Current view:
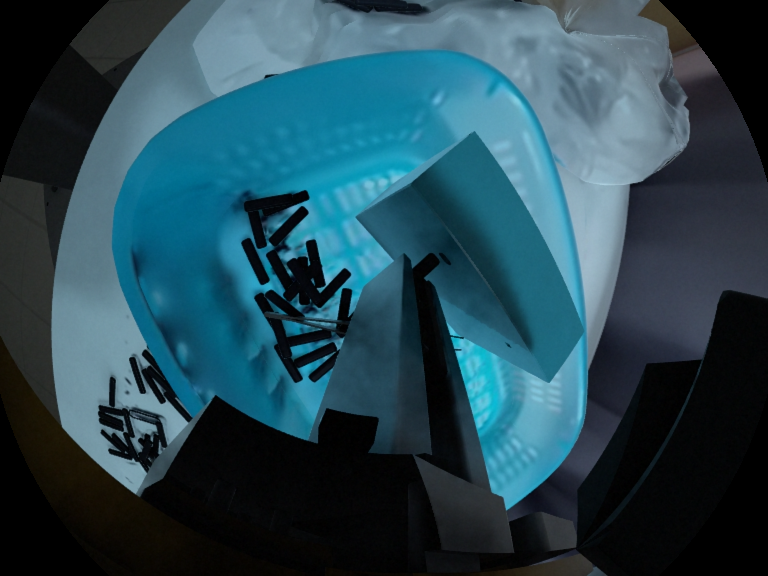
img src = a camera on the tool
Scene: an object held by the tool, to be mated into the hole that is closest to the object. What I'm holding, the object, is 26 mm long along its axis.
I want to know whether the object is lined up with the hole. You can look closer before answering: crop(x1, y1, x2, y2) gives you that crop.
crop(380, 210, 480, 310)
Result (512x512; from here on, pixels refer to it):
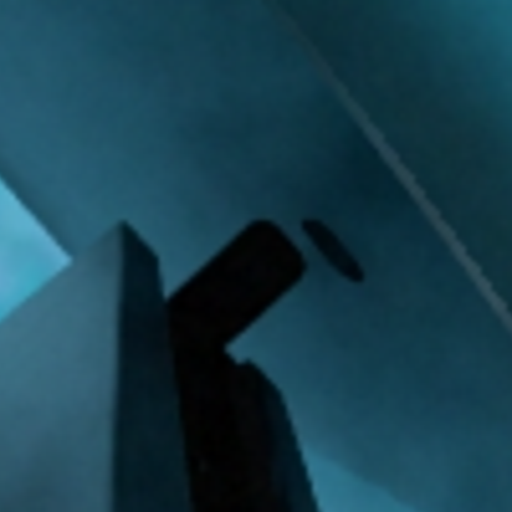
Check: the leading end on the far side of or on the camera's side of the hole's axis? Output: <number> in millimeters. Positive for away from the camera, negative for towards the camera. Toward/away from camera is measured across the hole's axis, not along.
0.3
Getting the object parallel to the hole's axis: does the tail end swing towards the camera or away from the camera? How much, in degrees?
towards, 15 deg
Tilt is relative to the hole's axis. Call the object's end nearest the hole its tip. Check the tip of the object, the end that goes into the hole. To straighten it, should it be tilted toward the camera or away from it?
Away from it
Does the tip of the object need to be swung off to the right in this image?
No.
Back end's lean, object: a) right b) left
b
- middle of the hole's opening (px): (333, 250)
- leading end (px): (289, 238)
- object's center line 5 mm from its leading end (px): (236, 286)
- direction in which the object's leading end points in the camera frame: [0.73, -0.67, -0.15]
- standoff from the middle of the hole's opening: 1.5 mm
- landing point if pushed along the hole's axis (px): (303, 223)
